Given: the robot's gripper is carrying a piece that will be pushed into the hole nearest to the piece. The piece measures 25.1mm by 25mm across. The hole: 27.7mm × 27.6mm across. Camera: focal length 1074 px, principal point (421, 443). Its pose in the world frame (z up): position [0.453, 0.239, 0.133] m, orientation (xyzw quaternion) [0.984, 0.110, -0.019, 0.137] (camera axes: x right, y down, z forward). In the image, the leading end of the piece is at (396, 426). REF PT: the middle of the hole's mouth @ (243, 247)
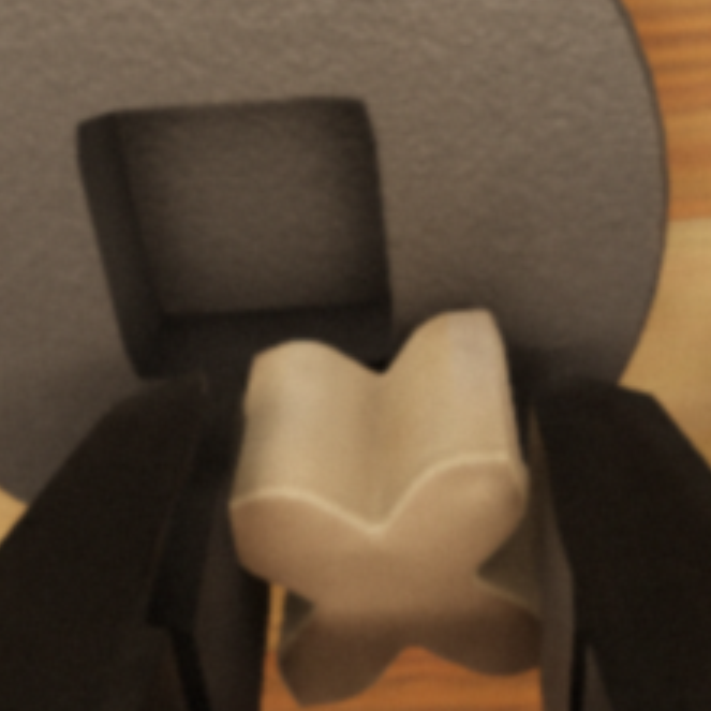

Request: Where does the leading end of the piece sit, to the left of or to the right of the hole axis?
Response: right

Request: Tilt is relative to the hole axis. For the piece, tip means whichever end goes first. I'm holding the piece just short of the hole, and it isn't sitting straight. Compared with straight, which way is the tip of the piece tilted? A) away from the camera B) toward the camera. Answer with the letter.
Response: B

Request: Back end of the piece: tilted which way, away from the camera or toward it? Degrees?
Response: Away from the camera, 2°

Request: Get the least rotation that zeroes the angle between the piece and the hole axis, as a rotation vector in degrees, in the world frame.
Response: [-1, 0, 0]

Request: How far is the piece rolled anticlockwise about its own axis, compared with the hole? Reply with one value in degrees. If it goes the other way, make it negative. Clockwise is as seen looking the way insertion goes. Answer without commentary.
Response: 8

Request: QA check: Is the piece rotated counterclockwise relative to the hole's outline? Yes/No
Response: Yes

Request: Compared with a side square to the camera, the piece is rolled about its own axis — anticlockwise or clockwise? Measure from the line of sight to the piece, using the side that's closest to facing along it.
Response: anticlockwise

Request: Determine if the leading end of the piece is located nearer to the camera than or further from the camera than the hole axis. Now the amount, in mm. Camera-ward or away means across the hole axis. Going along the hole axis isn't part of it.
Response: 16 mm further

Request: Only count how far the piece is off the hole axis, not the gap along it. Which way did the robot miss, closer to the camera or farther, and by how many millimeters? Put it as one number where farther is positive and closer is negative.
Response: +16 mm

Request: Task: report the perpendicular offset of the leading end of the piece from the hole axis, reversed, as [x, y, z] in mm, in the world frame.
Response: [-17.6, 14.8, 6.9]

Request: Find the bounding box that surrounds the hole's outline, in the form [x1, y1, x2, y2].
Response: [65, 91, 398, 381]

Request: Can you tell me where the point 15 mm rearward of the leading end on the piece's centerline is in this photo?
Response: (395, 515)

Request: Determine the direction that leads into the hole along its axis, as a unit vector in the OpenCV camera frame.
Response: [-0.02, -0.54, 0.84]

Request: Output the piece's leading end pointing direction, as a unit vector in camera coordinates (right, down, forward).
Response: [-0.01, -0.56, 0.83]

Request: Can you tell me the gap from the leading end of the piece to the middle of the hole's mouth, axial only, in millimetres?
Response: 2

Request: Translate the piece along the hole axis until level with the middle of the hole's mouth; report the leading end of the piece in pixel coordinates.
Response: (396, 416)

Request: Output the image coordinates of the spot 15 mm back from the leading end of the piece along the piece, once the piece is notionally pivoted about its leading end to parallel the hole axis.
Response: (396, 511)

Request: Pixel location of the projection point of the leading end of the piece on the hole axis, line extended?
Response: (240, 256)
